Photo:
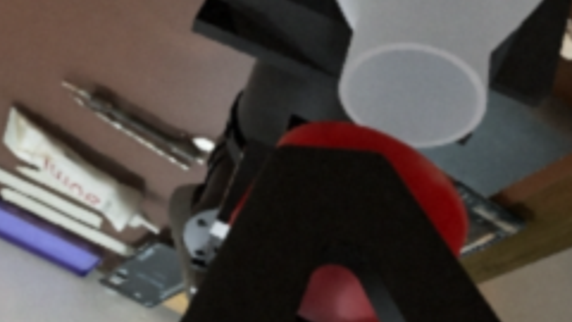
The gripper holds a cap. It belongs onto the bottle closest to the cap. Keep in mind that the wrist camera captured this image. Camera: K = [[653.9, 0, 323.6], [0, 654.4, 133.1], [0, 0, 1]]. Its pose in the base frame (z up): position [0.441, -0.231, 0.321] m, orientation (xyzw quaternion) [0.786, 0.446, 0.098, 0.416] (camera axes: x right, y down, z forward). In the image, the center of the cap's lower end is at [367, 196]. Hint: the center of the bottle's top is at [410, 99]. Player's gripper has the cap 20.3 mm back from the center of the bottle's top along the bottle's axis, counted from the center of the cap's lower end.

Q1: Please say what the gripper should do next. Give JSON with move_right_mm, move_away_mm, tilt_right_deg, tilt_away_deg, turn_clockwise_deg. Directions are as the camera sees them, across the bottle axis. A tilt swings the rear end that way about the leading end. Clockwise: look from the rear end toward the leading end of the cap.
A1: {"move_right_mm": 3.7, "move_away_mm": -1.2, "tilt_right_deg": 12, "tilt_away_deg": 1, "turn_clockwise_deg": 0}
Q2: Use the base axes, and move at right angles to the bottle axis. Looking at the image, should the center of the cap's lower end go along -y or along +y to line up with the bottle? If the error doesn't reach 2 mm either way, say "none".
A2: +y
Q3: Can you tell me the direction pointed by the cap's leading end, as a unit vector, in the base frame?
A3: [0.14, 0.15, -0.98]
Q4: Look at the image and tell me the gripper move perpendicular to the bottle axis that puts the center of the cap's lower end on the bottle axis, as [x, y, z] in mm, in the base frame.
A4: [1.4, 3.6, 0.0]
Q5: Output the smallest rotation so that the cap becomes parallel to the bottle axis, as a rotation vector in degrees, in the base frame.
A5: [-9, 8, 0]
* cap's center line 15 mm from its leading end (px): [325, 277]
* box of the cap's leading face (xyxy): [275, 119, 468, 263]
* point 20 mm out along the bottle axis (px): [392, 195]
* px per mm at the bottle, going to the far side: 4.2
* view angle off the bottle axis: 46°
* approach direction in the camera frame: [0.22, -0.74, 0.63]
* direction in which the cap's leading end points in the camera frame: [0.42, -0.67, 0.61]
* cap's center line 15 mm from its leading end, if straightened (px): [347, 286]
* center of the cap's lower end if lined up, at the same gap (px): [392, 197]
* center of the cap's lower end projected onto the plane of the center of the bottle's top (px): [388, 100]
